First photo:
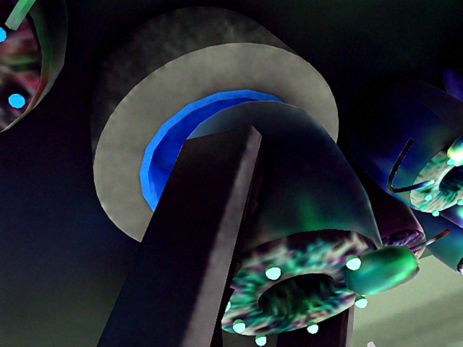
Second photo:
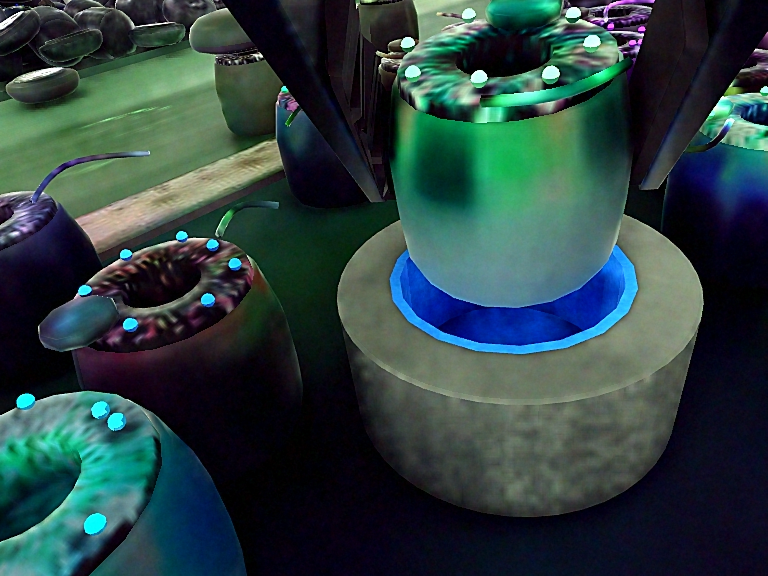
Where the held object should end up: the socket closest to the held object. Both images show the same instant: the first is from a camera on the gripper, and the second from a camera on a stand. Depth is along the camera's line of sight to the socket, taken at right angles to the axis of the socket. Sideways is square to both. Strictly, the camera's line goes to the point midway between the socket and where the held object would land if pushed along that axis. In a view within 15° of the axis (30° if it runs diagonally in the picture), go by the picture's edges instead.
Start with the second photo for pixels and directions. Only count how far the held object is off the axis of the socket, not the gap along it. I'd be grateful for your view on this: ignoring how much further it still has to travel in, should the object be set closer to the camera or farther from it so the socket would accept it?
closer
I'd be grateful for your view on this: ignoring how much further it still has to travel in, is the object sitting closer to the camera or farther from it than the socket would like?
farther
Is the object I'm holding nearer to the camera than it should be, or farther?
It's farther than it should be.
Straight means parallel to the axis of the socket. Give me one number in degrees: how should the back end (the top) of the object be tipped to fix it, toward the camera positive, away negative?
-8°
